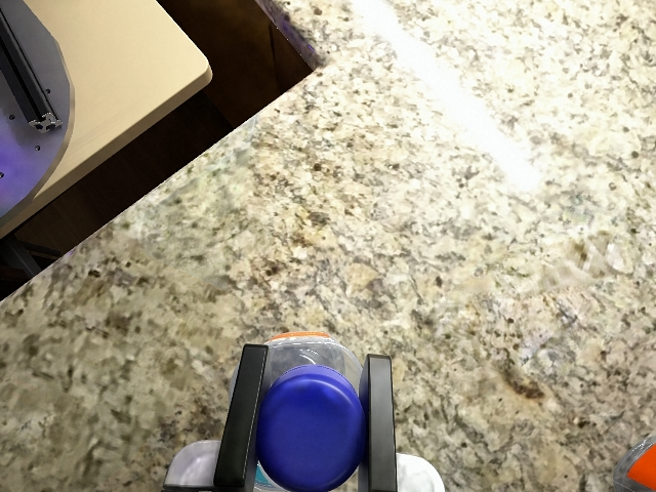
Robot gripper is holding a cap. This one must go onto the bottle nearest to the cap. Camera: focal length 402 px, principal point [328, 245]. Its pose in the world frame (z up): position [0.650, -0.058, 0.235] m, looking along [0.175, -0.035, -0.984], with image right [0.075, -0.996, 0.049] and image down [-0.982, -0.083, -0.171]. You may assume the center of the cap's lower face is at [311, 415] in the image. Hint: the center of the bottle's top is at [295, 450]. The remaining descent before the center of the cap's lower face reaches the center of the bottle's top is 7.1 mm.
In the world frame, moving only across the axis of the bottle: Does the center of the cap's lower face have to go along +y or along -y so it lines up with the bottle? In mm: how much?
+y, 4.2 mm
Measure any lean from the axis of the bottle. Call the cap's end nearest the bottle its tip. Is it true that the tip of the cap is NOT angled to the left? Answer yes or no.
yes
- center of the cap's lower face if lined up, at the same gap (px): [294, 457]
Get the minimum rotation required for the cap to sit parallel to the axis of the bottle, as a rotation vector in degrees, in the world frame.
[2, 0, 0]
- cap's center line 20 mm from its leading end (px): [310, 433]
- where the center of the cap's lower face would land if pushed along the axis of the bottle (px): [311, 410]
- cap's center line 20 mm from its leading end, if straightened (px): [312, 433]
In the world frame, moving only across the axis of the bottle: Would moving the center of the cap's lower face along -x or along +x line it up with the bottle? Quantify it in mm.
-x, 12.6 mm
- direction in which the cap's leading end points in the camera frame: [-0.02, 0.17, 0.99]
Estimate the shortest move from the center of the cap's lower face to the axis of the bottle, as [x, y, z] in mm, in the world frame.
[-12.6, 4.2, 0.0]
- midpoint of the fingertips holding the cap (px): [316, 363]
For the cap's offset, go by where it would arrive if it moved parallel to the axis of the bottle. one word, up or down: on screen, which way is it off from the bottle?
up
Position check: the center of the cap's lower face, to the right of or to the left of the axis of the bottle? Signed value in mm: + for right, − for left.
5.1
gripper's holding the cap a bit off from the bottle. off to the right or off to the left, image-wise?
to the right
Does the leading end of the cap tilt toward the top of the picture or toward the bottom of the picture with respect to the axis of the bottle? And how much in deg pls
0 degrees
